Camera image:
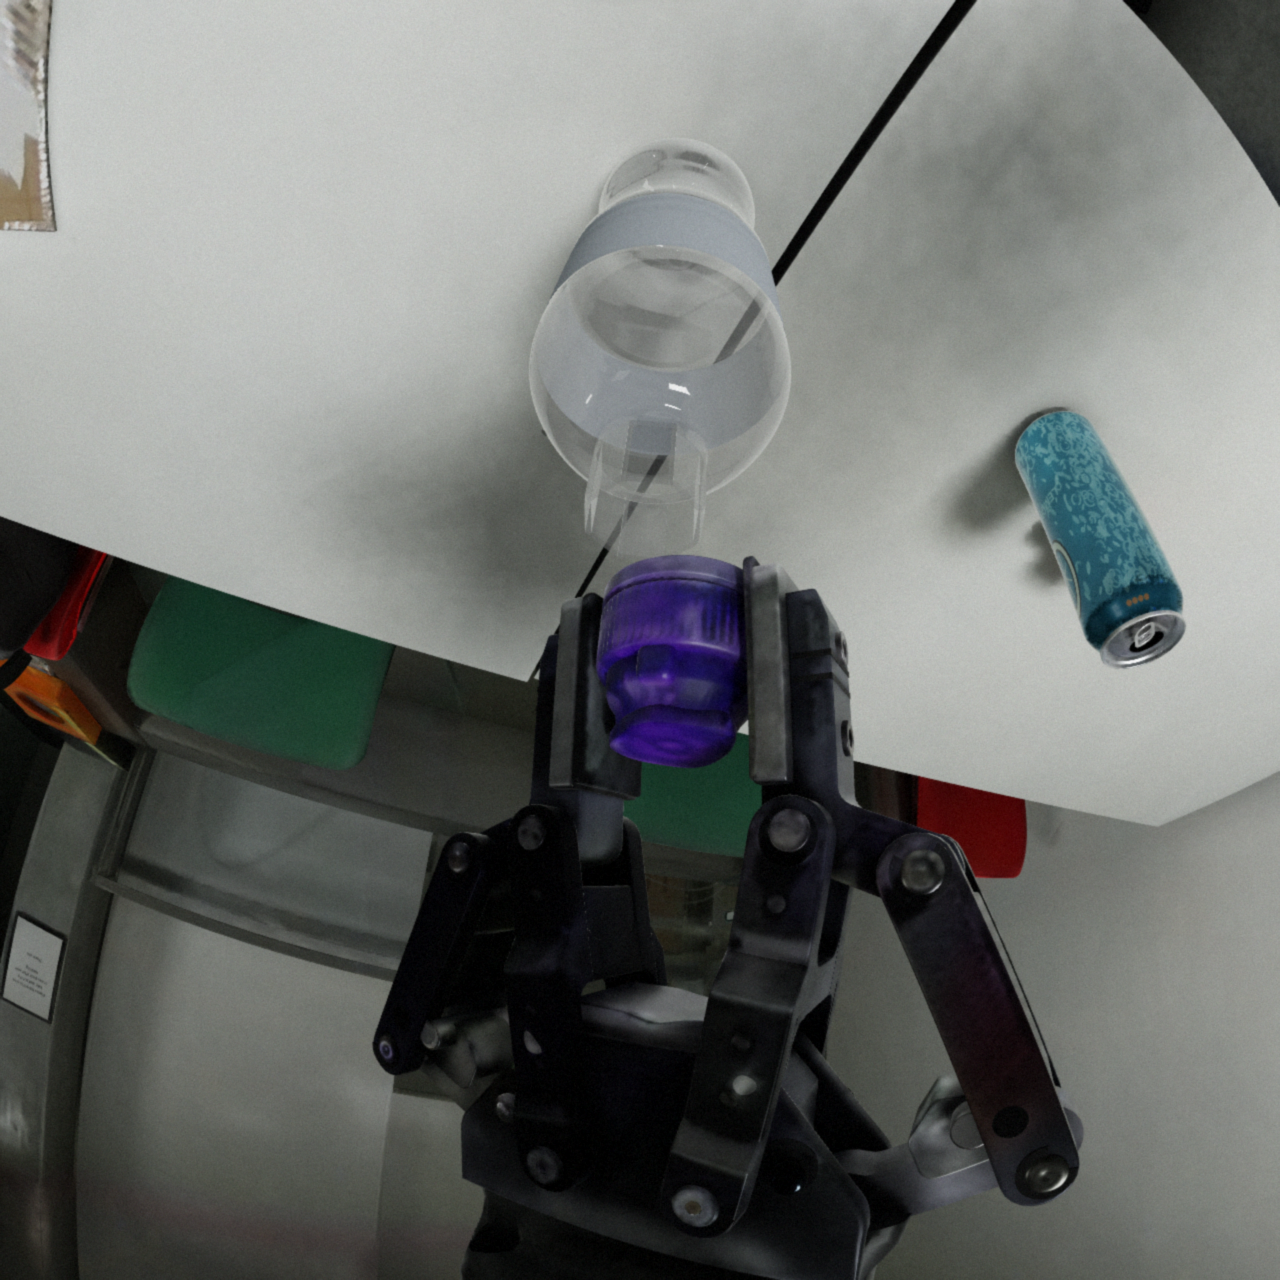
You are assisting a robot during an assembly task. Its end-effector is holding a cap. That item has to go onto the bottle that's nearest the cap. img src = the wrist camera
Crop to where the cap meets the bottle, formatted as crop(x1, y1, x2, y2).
crop(480, 450, 900, 870)
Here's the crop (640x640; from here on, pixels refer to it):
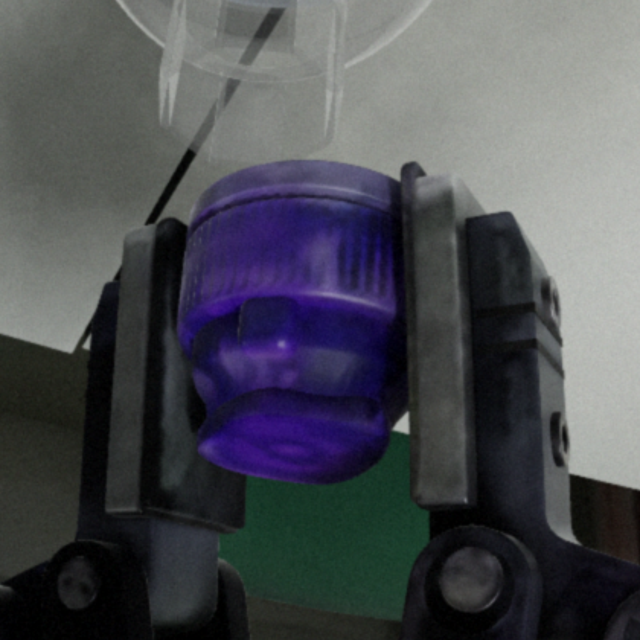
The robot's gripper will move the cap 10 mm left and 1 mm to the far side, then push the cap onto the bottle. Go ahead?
No. Swing the cap's back end 5 degrees to the near side, pivoting on its leading end. Then make that move, and guide it straight on.
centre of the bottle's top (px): x=247, y=109
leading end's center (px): x=318, y=234
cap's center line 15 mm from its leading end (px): x=309, y=344
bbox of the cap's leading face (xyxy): [190, 158, 446, 296]
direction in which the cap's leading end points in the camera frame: [0.11, -0.88, 0.46]
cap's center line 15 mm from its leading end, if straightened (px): x=313, y=338
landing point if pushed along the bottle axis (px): x=323, y=110
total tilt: 6 degrees
